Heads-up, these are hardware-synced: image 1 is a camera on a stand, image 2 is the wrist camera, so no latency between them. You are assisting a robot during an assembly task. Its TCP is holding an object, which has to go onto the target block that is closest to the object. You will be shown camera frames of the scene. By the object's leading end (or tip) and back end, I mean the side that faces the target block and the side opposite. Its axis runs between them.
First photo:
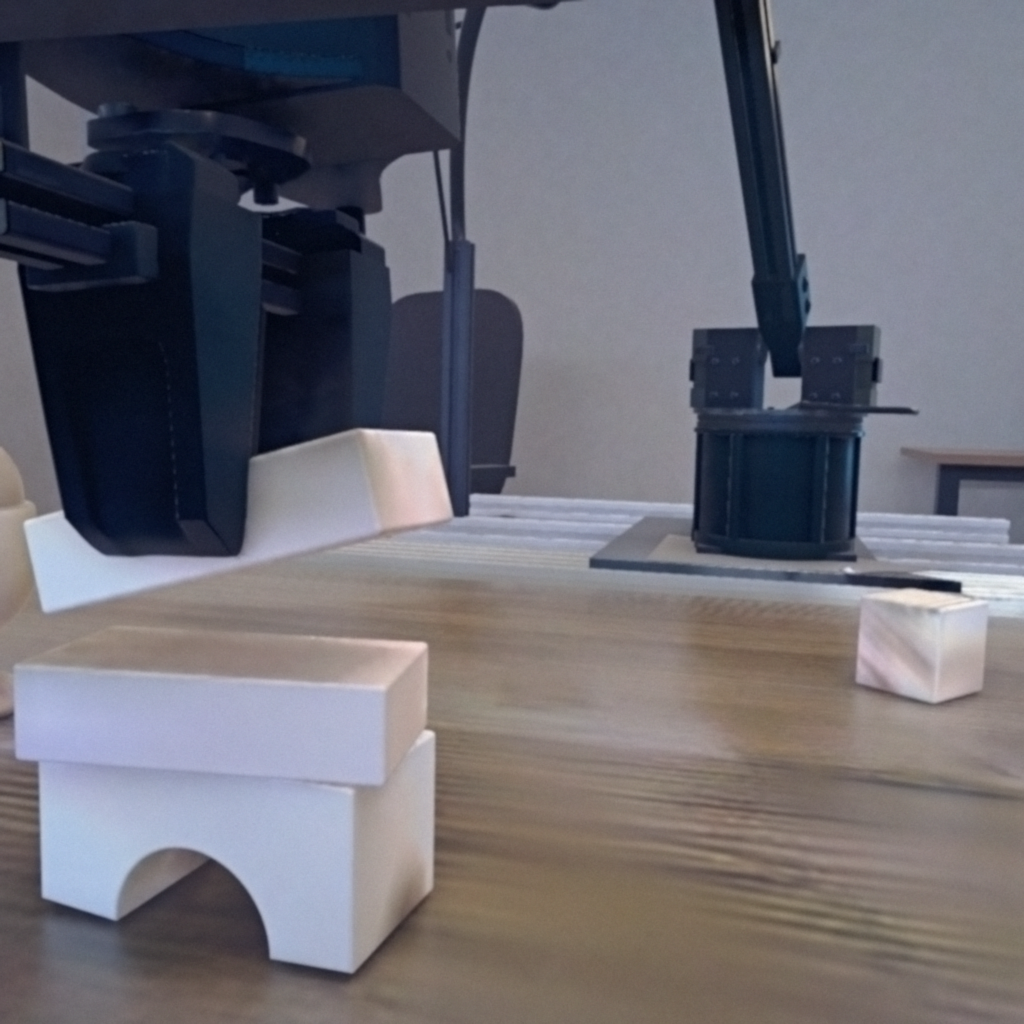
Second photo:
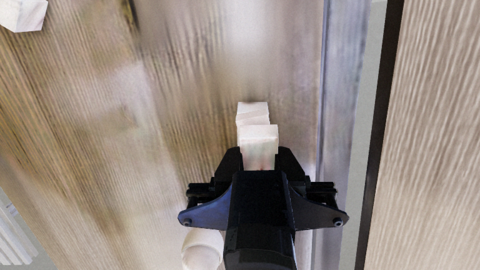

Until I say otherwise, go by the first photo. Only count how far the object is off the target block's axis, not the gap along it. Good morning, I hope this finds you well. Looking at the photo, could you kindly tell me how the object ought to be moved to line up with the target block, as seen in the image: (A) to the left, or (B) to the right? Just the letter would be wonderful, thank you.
A

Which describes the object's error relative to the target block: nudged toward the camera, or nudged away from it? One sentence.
It's nudged toward the camera.

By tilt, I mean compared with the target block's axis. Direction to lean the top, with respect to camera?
Toward the camera.

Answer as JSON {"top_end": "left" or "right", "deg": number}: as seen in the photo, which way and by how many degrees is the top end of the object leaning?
{"top_end": "left", "deg": 12}
